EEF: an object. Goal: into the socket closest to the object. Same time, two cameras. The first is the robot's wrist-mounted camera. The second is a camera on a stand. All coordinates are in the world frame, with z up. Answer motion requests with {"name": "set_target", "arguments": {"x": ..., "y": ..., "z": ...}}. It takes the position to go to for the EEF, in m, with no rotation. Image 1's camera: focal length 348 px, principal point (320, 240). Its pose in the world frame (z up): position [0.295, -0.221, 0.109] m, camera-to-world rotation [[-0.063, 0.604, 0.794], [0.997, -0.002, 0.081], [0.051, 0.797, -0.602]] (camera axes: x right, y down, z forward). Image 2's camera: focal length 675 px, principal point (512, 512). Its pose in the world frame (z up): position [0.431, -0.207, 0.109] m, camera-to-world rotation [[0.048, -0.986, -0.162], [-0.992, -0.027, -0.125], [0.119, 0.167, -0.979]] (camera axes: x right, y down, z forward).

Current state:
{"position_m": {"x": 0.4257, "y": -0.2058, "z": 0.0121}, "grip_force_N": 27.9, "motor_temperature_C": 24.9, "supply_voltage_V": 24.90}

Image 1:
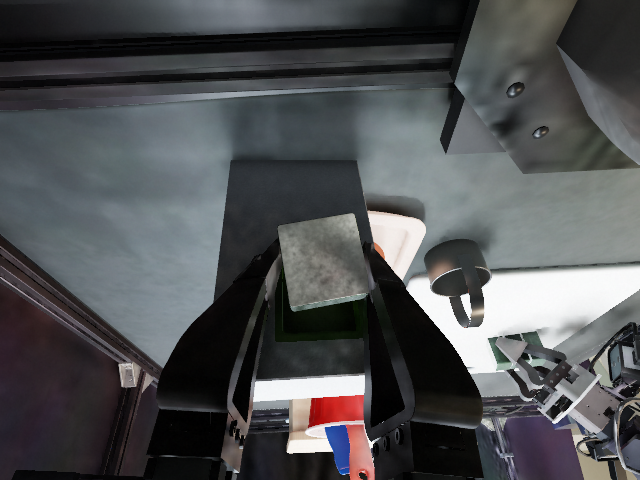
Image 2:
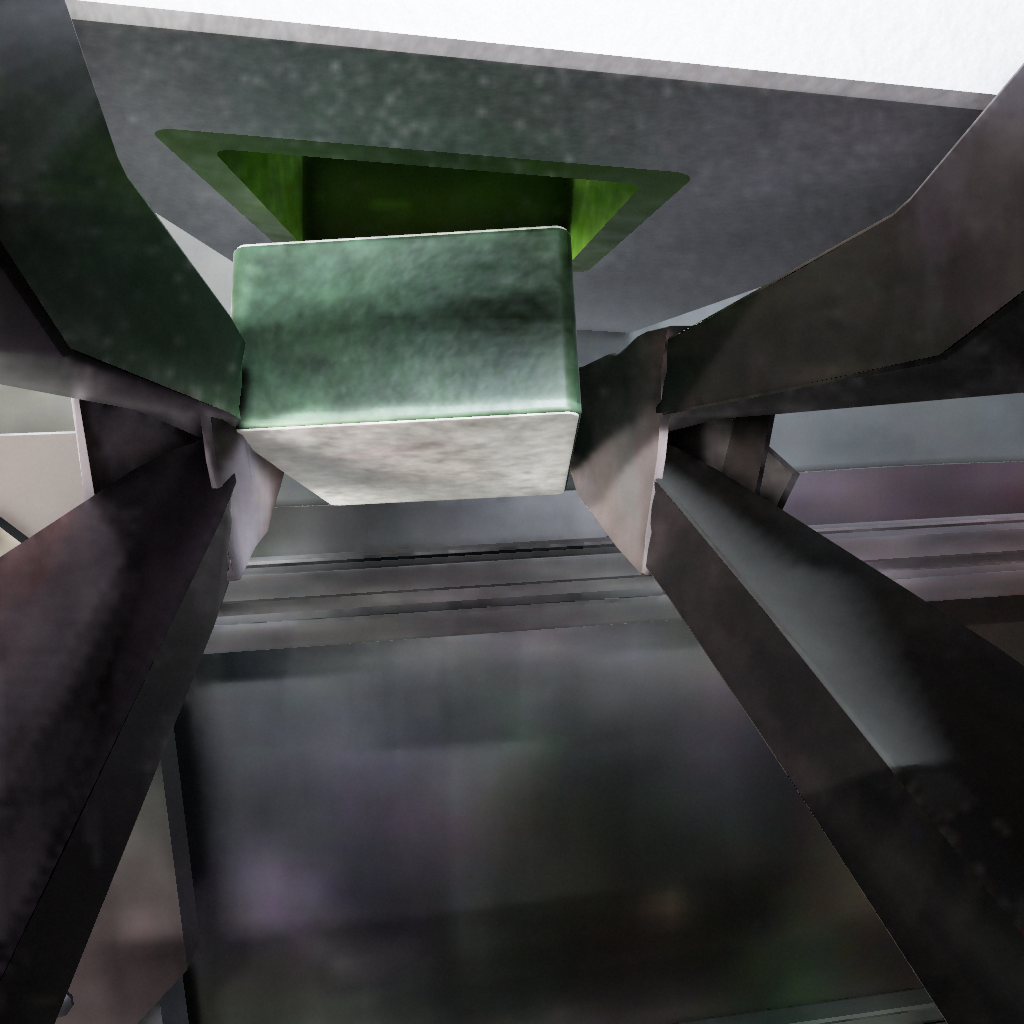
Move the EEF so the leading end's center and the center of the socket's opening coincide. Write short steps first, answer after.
Now at {"x": 0.4257, "y": -0.2058, "z": 0.0121}
Move by {"x": 0.0091, "y": -0.0009, "z": 0.0106}
x: 0.4257 + 0.0091 = 0.4348
y: -0.2058 - 0.0009 = -0.2067
z: 0.0121 + 0.0106 = 0.0227
So: {"name": "set_target", "arguments": {"x": 0.4348, "y": -0.2067, "z": 0.0227}}

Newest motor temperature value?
24.9 C
